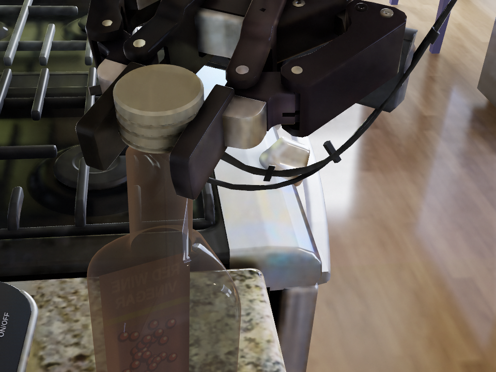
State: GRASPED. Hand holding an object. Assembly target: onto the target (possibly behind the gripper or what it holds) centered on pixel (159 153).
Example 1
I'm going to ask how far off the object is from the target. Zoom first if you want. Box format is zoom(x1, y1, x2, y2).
zoom(80, 10, 250, 180)
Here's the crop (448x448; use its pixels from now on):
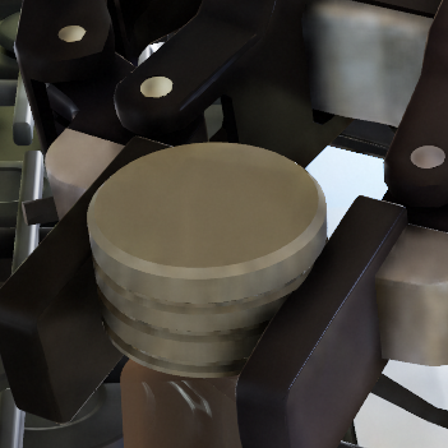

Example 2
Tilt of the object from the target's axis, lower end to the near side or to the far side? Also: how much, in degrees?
far side, 8°

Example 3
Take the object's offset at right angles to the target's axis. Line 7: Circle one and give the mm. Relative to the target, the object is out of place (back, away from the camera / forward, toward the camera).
Forward, toward the camera, 2 mm

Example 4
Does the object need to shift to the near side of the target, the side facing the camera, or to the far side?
far

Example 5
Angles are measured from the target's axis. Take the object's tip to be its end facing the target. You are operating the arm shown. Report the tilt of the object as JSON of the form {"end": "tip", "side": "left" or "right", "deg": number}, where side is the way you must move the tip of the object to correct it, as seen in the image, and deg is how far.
{"end": "tip", "side": "left", "deg": 3}

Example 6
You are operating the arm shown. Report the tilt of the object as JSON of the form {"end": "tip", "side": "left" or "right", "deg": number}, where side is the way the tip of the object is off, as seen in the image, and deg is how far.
{"end": "tip", "side": "right", "deg": 3}
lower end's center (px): x=216, y=306
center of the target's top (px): x=210, y=376
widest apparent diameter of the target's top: 180 px
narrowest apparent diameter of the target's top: 92 px
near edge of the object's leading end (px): x=219, y=378
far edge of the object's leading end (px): x=214, y=241
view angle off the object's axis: 53°
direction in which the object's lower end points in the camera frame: [-0.01, 0.74, 0.67]
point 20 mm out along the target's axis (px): x=207, y=248
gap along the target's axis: 12 mm
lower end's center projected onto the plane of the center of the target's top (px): x=218, y=384
